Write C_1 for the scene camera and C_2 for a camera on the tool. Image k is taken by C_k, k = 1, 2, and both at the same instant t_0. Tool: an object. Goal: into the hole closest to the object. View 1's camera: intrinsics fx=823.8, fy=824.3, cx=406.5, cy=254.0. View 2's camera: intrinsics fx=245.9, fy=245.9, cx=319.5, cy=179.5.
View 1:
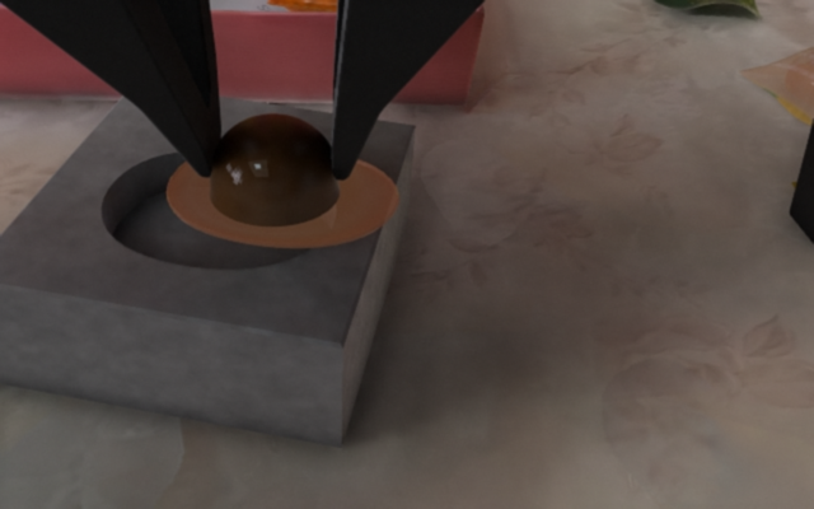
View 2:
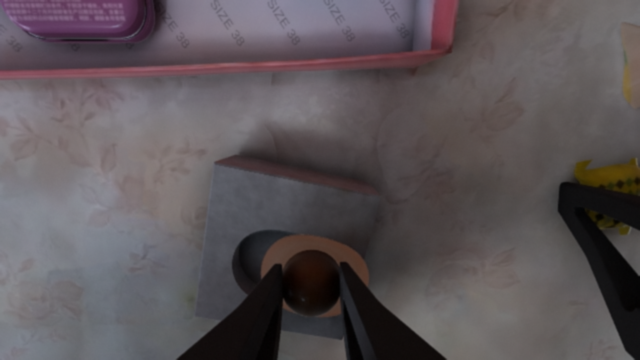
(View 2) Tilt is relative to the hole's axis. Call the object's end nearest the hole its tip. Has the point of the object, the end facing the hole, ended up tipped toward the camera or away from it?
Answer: Away from it
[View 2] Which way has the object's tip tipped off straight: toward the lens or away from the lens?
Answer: Away from the lens, by 4.5°.
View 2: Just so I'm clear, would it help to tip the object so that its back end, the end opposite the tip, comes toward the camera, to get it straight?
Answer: No
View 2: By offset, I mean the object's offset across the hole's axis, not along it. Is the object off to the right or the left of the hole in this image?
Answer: The right
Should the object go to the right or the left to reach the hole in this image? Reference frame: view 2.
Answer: The left
